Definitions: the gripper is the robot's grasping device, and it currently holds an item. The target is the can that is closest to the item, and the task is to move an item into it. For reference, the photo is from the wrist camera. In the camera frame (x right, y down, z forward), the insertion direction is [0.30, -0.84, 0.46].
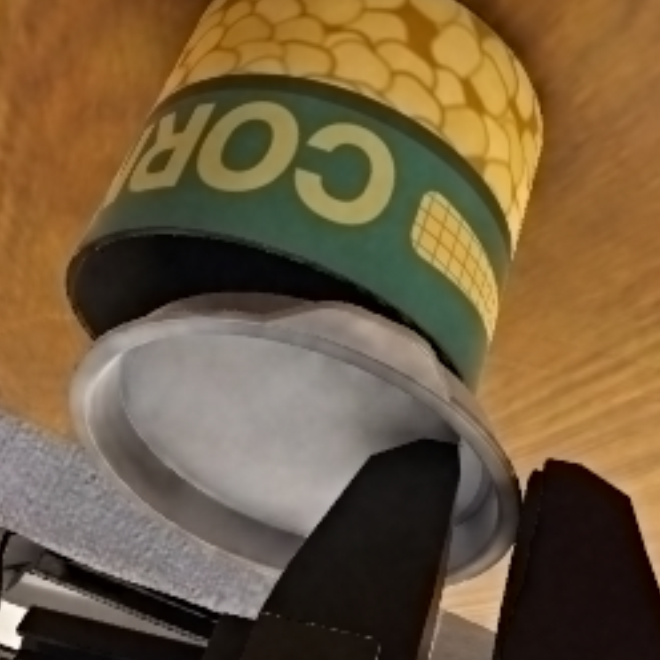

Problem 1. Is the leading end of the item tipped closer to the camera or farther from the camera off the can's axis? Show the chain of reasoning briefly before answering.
If it were straight, the item would be seen about 68° from end-on
It's seen about 57° from end-on
Its back end leans 68 - 57 = 11° closer to the camera, so its leading end points farther from the camera
=> Farther
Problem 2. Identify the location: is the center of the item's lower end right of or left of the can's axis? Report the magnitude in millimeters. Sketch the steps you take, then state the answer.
Leading end at (303, 431), can at (264, 363)
Gap along the axis ≈ 8.6 mm
Pushed straight in, it lands at (320, 382)
Its miss has a component of 59.3 px right
Scale that way ≈ 6.51 px/mm
Offset = 59.3 / 6.51 = 9.1 mm
=> Right, 9.1 mm
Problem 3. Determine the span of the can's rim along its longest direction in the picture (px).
412 px
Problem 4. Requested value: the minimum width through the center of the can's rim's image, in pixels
178 px
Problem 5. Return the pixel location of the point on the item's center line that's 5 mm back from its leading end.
(293, 459)
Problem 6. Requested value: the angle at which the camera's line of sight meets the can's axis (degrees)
65 degrees
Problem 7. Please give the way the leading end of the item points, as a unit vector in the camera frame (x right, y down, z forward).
[0.26, -0.74, 0.62]
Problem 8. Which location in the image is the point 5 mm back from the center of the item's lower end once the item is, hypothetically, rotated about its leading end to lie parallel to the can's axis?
(292, 461)
